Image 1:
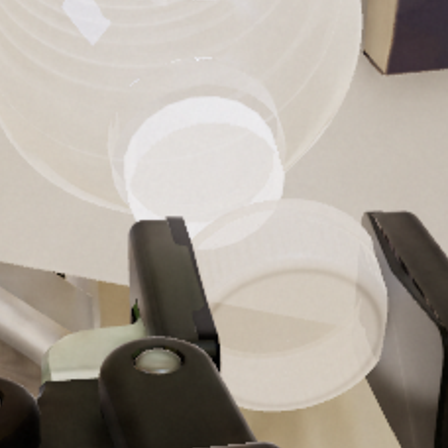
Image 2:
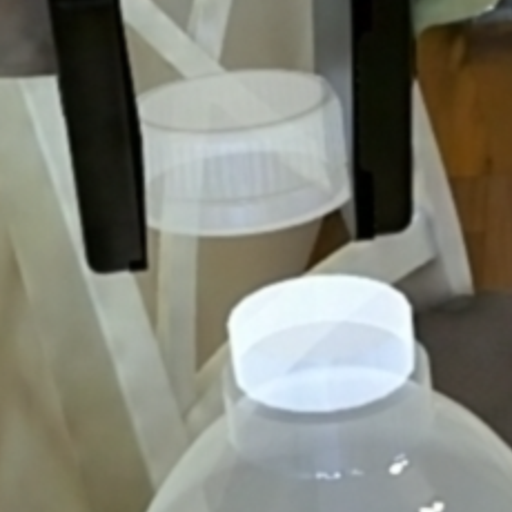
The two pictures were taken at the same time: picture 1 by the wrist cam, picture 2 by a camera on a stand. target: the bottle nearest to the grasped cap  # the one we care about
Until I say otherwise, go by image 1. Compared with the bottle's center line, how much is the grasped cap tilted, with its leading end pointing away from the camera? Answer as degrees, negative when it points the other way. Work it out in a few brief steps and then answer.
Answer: If it were straight, the grasped cap would be seen about 41° from end-on
It's seen about 42° from end-on
Its back end leans 42 - 41 = 1° farther from the camera, so its leading end points closer to the camera
Final answer: -1
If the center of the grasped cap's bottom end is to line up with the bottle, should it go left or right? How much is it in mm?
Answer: Left, 5.5 mm
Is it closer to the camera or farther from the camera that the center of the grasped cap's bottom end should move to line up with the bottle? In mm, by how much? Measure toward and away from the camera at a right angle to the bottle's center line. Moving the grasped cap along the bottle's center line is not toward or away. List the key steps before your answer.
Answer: Image 1: leading end at [273, 283], bottle at [206, 189]
Image 2: leading end at [240, 190], bottle at [318, 314]
Let g be the gap along the axis, d the offset away from image 1's camera, and s the offset to the right in image 1
s ≈ 5.5 mm
In image 1 it looks 14.2 mm out along the axis: 0.59 g + 0.8 d - 0.02 s = 14.2
In image 2 it looks 15.3 mm out along the axis: 0.89 g + 0.41 d - 0.18 s = 15.3
Solving: g = 15.2 mm, d = 6.6 mm
Final answer: Closer, 6.6 mm
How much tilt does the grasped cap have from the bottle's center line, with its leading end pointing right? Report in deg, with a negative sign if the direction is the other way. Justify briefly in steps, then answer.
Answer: Leading end at [273, 283]
10 mm back along its center line: [287, 333]
If it were straight, that would be at [288, 333]
The difference has a component of 1.1 px left
At about 7.99 px/mm, that's 1.1 / 7.99 = 0.1 mm
Its back end leans asin(0.1 / 10) = 1° that way, so its leading end points right
Final answer: +1
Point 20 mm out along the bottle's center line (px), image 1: [228, 280]
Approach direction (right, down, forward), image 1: [-0.08, -0.65, 0.76]
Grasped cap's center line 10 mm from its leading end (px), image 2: [232, 110]
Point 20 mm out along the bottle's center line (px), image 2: [302, 157]
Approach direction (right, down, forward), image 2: [0.12, 0.96, 0.25]
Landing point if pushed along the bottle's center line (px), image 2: [254, 306]
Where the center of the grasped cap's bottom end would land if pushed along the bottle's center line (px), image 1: [254, 214]
